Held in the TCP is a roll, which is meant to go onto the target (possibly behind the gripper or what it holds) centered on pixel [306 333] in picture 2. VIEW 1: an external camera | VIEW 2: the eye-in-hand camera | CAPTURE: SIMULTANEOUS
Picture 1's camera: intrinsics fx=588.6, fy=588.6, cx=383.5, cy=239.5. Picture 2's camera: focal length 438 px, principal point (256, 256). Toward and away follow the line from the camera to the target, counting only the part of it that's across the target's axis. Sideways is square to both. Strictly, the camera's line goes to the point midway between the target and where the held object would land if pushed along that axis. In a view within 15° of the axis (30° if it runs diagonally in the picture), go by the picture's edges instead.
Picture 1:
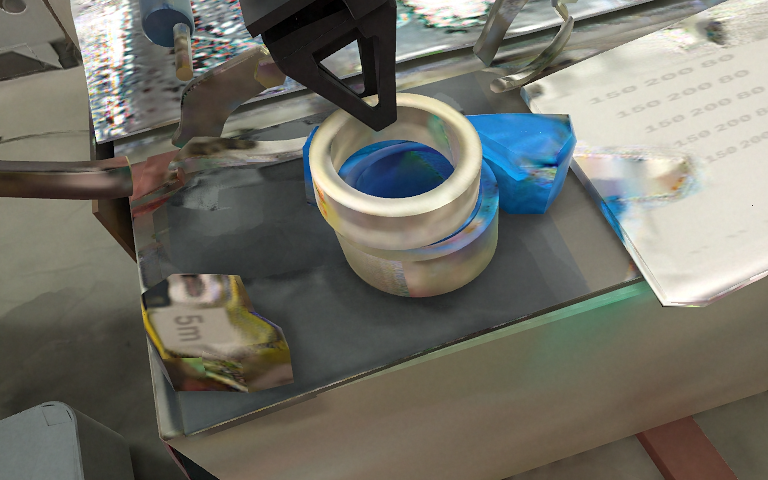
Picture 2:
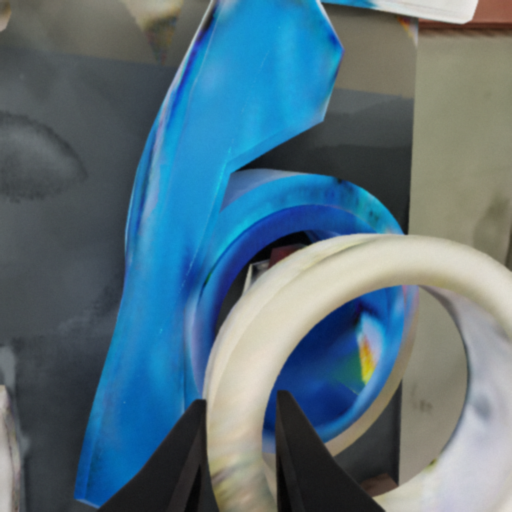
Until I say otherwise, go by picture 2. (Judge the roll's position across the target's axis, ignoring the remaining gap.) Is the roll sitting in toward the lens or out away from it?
out
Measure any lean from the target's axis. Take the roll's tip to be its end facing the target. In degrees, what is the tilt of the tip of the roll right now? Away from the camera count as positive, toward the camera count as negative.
+6°
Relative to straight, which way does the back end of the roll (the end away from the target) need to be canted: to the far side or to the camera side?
Far side
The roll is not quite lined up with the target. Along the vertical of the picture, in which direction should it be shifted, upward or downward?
Upward
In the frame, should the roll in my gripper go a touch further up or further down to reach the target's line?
up
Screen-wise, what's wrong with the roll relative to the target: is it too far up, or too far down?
It's too far down on the screen.
